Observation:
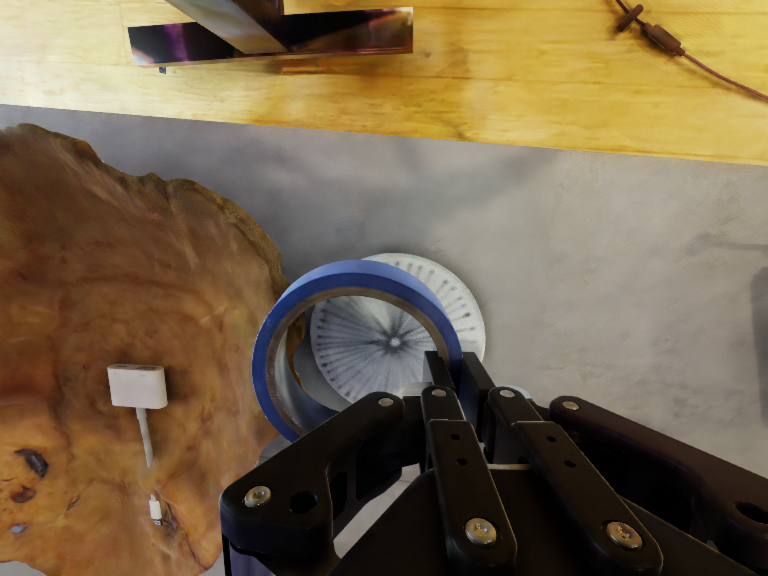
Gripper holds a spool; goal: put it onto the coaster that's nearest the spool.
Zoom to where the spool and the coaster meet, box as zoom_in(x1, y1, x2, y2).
zoom_in(240, 180, 600, 540)
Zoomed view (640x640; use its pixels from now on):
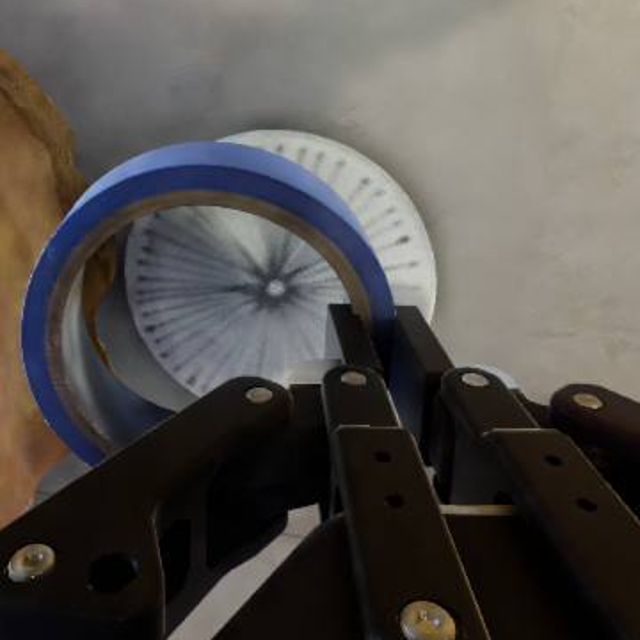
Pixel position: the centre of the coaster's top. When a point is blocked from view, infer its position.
(275, 287)
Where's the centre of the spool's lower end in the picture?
(213, 304)
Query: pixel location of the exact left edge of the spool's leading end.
(47, 261)
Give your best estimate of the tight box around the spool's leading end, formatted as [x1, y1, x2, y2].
[47, 141, 378, 445]
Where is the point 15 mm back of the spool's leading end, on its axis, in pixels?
(209, 331)
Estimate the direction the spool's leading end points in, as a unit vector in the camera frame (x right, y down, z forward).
[0.00, -0.30, 0.95]
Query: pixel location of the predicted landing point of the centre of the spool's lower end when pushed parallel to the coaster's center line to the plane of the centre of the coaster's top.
(232, 259)
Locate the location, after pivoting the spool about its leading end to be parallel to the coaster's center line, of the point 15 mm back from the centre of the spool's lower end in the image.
(202, 330)
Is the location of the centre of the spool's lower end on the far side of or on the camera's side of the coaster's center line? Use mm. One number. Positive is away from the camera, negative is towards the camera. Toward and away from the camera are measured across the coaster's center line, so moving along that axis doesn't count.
-5
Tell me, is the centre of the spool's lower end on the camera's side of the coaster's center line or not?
yes
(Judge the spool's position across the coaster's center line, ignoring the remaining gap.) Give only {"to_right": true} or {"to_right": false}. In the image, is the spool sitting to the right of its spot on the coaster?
{"to_right": false}
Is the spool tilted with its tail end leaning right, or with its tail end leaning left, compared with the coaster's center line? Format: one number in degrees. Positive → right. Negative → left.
7
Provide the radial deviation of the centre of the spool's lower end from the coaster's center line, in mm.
17
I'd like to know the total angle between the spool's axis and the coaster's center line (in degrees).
7
